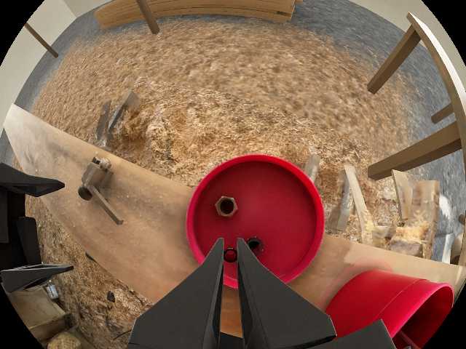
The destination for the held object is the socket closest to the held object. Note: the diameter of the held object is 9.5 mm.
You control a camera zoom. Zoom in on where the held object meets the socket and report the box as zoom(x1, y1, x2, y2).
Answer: zoom(190, 220, 290, 320)
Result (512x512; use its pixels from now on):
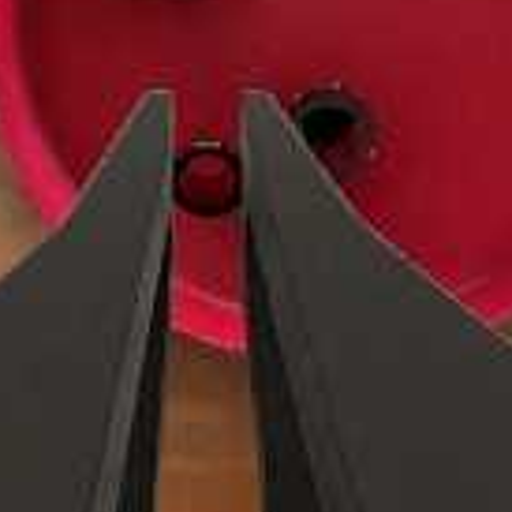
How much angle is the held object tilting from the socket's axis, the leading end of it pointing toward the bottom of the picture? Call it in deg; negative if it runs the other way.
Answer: -0.8
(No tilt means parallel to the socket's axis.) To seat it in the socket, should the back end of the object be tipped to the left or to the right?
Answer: left
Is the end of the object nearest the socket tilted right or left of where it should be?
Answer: left
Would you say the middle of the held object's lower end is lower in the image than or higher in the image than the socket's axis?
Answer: Higher
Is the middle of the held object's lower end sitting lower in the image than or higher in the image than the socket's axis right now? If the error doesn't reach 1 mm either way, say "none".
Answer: Higher
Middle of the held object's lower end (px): (206, 153)
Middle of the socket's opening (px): (329, 138)
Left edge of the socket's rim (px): (296, 138)
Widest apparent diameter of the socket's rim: 66 px
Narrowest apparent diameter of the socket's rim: 62 px
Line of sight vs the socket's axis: 11.6°
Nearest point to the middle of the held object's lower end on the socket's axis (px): (336, 165)
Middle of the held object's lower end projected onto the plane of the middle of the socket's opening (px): (218, 127)
